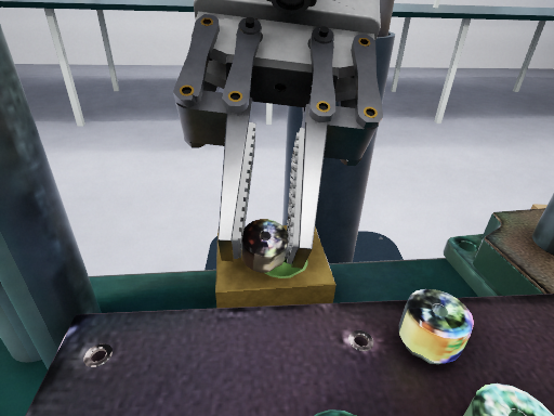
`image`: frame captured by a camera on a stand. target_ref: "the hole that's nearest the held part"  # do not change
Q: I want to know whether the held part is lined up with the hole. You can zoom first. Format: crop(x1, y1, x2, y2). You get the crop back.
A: crop(180, 180, 350, 350)
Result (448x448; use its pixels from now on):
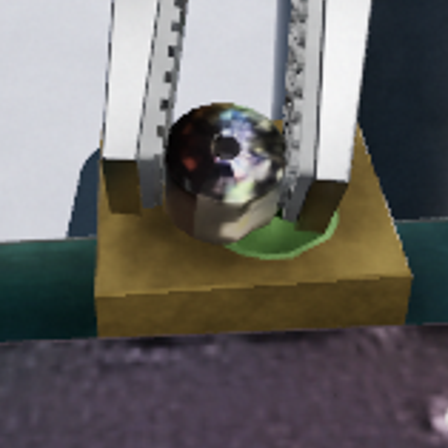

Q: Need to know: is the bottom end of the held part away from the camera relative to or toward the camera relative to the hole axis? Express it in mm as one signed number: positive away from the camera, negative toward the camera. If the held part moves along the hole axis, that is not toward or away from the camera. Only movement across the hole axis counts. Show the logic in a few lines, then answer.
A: Leading end at (218, 209), hole at (269, 210)
Gap along the axis ≈ 4.0 mm
Pushed straight in, it lands at (218, 227)
Its miss has a component of 18.1 px toward the camera
Scale that way ≈ 4.01 px/mm
Offset = 18.1 / 4.01 = 4.5 mm
Answer: -4.5

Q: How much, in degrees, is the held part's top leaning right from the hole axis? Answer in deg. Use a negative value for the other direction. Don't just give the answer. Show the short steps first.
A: Leading end at (218, 209)
10 mm back along its center line: (223, 173)
If it were straight, that would be at (219, 160)
The difference has a component of 4.7 px right
At about 6.42 px/mm, that's 4.7 / 6.42 = 0.7 mm
Its top leans asin(0.7 / 10) = 4° that way, so its leading end points left
Answer: 4

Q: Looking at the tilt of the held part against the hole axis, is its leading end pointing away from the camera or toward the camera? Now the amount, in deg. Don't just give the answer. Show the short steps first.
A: Leading end at (218, 209)
10 mm back along its center line: (223, 173)
If it were straight, that would be at (219, 160)
The difference has a component of 10.8 px toward the camera
At about 4.01 px/mm, that's 10.8 / 4.01 = 2.7 mm
Its top leans asin(2.7 / 10) = 16° that way, so its leading end points away from the camera
Answer: Away, 16 deg

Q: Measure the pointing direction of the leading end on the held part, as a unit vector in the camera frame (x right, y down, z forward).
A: [-0.10, 0.66, 0.74]

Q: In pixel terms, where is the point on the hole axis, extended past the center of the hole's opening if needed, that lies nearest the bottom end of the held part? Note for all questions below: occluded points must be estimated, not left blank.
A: (270, 192)
